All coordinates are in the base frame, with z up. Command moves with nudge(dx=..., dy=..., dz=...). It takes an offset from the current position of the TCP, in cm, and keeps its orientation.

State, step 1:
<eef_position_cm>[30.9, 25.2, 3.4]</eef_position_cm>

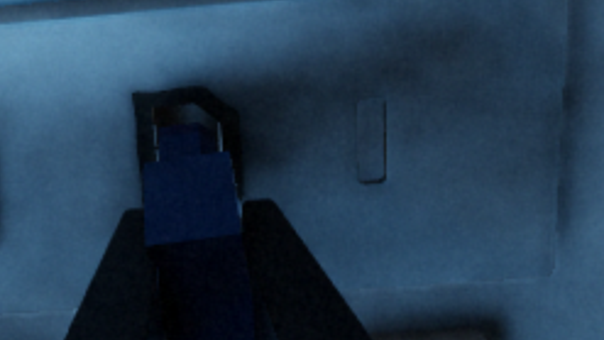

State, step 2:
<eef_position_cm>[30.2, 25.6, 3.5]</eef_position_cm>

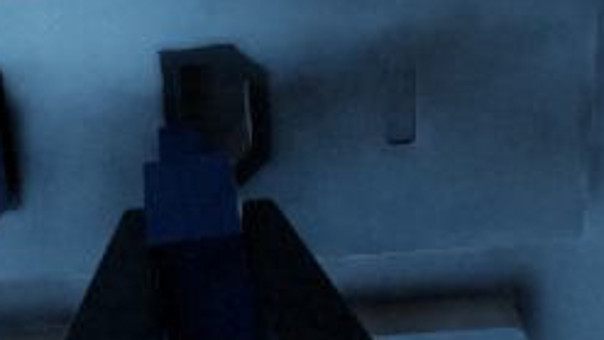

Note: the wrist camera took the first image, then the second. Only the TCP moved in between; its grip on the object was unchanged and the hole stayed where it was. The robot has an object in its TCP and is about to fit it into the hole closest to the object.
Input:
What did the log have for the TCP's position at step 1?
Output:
[30.9, 25.2, 3.4]
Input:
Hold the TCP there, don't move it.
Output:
nudge(dx=0.0, dy=0.0, dz=0.0)
